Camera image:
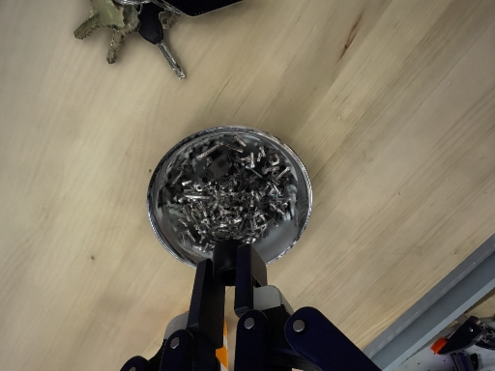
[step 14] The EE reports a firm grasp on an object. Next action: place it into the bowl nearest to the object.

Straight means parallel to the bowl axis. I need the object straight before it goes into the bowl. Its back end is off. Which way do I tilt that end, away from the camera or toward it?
Toward the camera.
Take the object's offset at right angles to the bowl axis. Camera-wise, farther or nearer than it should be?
Nearer
